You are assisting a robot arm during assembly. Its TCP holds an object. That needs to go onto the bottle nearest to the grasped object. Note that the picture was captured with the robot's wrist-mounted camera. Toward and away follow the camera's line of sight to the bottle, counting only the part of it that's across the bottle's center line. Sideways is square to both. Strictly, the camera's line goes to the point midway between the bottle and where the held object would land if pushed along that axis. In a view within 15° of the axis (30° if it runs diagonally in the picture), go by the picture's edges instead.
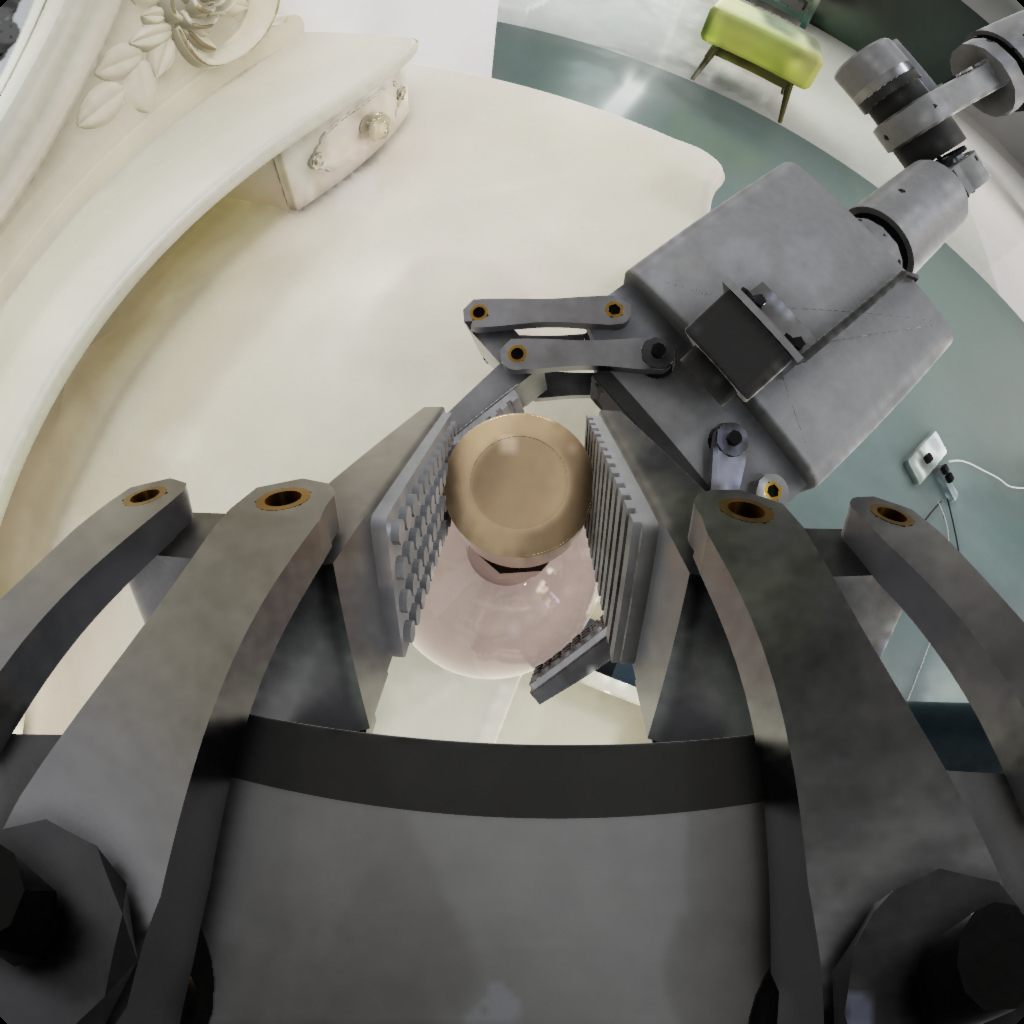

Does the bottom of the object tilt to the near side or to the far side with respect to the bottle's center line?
far side
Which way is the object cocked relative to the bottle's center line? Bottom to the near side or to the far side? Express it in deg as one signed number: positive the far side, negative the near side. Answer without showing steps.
+4
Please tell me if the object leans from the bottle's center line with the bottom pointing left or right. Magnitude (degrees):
right, 6°
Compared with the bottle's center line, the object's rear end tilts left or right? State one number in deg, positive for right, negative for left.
-6
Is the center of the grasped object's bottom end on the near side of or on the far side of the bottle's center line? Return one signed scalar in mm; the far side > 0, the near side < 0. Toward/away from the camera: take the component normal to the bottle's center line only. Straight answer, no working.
+3.3
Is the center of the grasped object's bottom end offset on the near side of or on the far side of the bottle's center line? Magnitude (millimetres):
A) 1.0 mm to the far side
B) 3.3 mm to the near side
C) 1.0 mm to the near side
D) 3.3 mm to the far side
D
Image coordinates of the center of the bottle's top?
(517, 523)
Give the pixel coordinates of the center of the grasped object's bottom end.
(519, 501)
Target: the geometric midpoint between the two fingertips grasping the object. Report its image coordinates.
(520, 463)
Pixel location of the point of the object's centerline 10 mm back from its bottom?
(519, 488)
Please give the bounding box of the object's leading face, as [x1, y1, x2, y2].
[452, 438, 587, 568]
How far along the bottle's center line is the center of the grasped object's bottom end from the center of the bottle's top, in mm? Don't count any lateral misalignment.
Hard to tell when looking along the axis: roughly 1 to 13 mm. A look from the side would settle it.
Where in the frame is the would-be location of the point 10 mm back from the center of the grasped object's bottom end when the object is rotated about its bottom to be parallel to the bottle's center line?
(525, 487)
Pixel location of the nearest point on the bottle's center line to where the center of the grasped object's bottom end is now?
(519, 517)
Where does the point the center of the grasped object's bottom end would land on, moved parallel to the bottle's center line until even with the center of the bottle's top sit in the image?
(517, 507)
